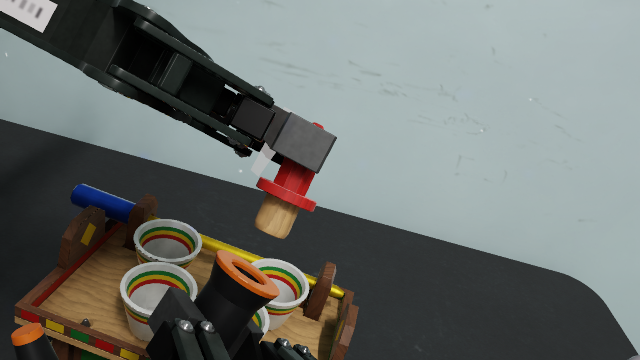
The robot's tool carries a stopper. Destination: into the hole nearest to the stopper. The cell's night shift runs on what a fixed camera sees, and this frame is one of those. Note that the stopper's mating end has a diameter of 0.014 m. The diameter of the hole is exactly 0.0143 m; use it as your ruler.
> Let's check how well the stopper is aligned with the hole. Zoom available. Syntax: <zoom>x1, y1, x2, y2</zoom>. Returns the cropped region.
<zoom>220, 120, 400, 300</zoom>
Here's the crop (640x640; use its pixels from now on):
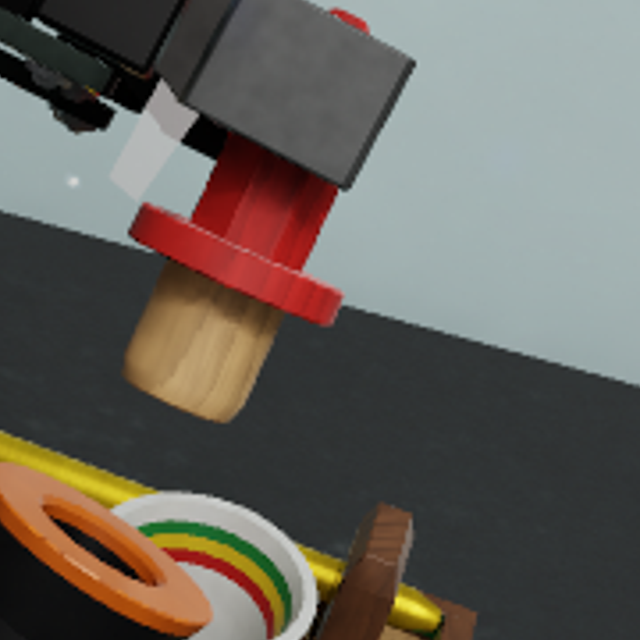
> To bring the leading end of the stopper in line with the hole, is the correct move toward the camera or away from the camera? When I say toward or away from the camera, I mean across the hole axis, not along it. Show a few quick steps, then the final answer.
Leading end at (174, 399), hole at (103, 540)
Gap along the axis ≈ 15.0 mm
Pushed straight in, it lands at (94, 514)
Its miss has a component of 16.9 px away from the camera
Scale that way ≈ 2.14 px/mm
Offset = 16.9 / 2.14 = 7.9 mm
Answer: toward
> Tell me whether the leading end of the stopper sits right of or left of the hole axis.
left
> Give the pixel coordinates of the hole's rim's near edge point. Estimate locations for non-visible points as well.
(93, 554)
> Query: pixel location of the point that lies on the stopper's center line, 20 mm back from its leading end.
(252, 230)
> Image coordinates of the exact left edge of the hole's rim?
(43, 499)
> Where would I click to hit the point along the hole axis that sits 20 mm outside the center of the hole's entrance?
(214, 381)
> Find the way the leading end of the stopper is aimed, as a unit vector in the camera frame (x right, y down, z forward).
[-0.42, 0.91, -0.01]
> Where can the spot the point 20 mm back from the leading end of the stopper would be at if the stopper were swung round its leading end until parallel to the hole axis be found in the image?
(281, 246)
